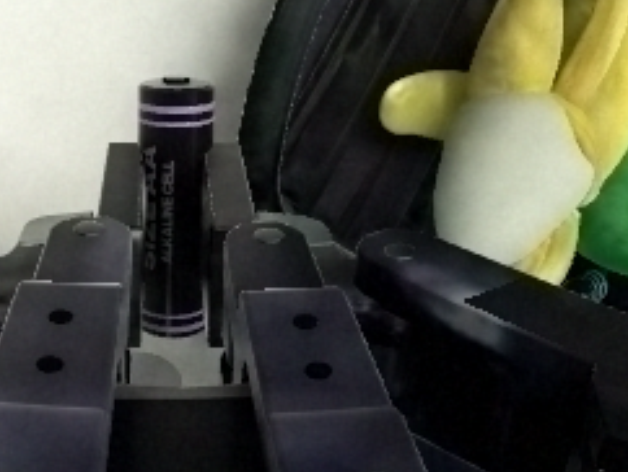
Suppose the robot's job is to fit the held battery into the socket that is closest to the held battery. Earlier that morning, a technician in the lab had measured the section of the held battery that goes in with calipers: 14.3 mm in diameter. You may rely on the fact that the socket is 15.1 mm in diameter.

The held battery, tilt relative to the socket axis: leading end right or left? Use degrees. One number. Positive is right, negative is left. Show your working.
Leading end at [172, 324]
50 mm back along its center line: [175, 78]
If it were straight, that would be at [231, 94]
The difference has a component of 59.2 px left
At about 5.52 px/mm, that's 59.2 / 5.52 = 10.7 mm
Its tail end leans asin(10.7 / 50) = 12° that way, so its leading end points right
Answer: 12

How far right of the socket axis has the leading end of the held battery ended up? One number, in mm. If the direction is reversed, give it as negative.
2.8

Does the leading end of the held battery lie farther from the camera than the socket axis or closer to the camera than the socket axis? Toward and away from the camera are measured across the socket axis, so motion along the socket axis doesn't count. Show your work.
Leading end at [172, 324], socket at [144, 374]
Gap along the axis ≈ 10.3 mm
Pushed straight in, it lands at [162, 363]
Its miss has a component of 15.2 px farther from the camera
Scale that way ≈ 2.93 px/mm
Offset = 15.2 / 2.93 = 5.2 mm
Answer: farther

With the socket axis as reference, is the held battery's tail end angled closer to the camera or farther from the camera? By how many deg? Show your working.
If it were straight, the held battery would be seen about 56° from end-on
It's seen about 64° from end-on
Its tail end leans 64 - 56 = 8° farther from the camera, so its leading end points closer to the camera
Answer: 8 degrees farther
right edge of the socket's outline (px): [181, 383]
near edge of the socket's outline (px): [137, 397]
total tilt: 15 degrees
